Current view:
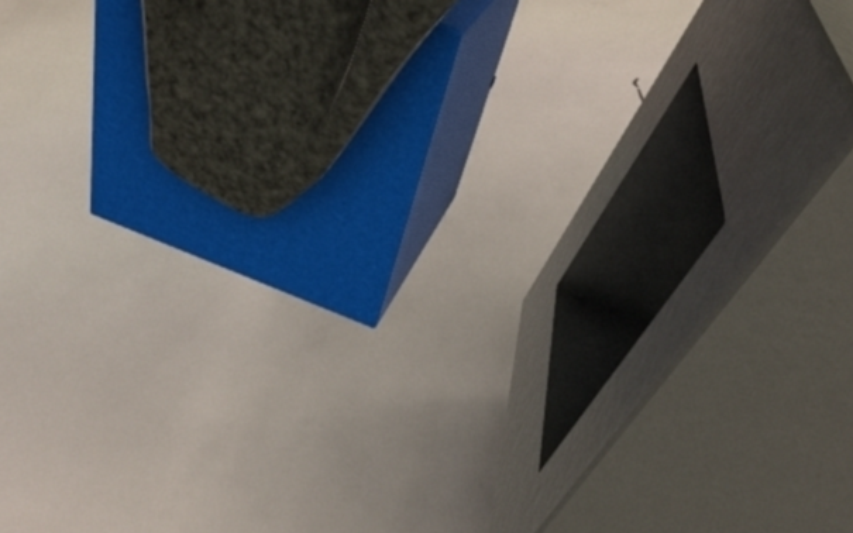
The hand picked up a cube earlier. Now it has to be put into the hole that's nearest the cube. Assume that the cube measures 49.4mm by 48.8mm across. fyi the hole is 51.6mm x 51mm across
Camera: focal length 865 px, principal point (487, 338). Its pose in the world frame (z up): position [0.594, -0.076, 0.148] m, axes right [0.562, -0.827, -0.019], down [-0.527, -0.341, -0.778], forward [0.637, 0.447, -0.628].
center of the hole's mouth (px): (619, 261)
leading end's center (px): (460, 136)
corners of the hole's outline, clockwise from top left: (696, 60), (726, 221), (538, 474), (556, 285)
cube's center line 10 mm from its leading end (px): (404, 113)
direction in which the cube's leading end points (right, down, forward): [0.93, 0.38, 0.00]
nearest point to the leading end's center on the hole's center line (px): (444, 183)
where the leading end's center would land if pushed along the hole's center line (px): (626, 213)
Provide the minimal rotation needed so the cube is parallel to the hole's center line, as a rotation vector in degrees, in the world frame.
[7, 0, 7]
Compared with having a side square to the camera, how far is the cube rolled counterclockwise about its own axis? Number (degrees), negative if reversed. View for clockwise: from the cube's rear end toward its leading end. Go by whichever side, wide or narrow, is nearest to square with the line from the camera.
-26
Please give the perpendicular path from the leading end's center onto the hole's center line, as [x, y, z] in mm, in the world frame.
[-10.7, -4.4, -2.2]
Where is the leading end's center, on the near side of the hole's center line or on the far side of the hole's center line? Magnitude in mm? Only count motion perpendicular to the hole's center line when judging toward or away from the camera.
far side, 8.9 mm
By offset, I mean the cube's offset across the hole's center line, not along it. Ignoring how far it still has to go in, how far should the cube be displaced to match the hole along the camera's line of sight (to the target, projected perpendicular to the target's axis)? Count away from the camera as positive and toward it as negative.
-8.9 mm
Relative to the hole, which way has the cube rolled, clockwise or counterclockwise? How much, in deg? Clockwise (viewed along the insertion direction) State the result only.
counterclockwise, 1°
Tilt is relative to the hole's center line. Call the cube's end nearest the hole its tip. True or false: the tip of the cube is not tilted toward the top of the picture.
False
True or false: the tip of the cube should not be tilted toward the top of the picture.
True
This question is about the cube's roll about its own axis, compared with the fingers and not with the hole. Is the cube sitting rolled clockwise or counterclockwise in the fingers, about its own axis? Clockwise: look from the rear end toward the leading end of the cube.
counterclockwise
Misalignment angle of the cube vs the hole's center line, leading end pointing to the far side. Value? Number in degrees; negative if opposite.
-10
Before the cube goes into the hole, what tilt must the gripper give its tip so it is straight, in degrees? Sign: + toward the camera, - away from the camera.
-10°
